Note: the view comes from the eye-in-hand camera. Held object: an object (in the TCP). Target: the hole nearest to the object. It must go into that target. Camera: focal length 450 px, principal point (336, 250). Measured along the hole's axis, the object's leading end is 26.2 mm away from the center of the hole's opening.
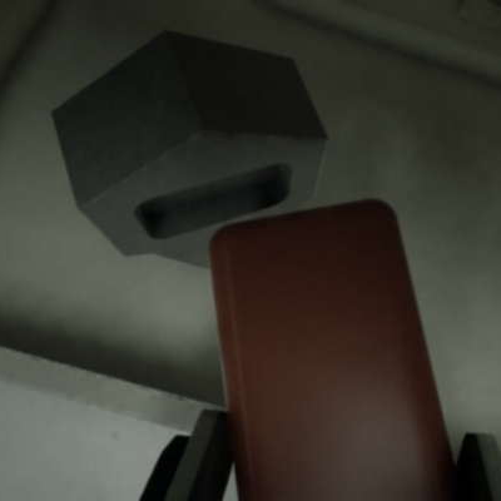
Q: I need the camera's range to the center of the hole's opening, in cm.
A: 17.3 cm
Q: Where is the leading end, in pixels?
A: (302, 221)
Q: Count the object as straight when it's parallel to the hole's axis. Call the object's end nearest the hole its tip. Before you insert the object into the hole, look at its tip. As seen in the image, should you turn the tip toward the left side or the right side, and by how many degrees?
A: The left side, 11 degrees
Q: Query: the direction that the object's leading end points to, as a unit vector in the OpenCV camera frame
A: [-0.19, -0.95, 0.24]
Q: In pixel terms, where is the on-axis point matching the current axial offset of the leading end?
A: (242, 267)
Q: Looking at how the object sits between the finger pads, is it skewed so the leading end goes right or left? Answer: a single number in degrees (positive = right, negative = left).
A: -17
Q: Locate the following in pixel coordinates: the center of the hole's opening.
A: (219, 203)
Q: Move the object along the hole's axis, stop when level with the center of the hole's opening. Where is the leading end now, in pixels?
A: (273, 150)
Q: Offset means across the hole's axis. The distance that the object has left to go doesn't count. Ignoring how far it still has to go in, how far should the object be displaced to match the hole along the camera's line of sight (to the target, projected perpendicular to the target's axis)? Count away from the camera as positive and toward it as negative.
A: +24.2 mm
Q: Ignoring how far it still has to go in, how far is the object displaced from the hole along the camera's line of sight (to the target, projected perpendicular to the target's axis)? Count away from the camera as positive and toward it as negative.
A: -24.2 mm
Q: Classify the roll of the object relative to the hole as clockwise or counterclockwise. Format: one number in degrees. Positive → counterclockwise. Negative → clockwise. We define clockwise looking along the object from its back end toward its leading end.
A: 11
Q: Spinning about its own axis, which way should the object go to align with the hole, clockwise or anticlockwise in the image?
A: It should go clockwise.
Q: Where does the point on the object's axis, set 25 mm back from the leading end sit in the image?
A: (316, 300)
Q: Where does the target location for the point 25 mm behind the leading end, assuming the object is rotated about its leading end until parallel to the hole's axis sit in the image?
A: (332, 295)
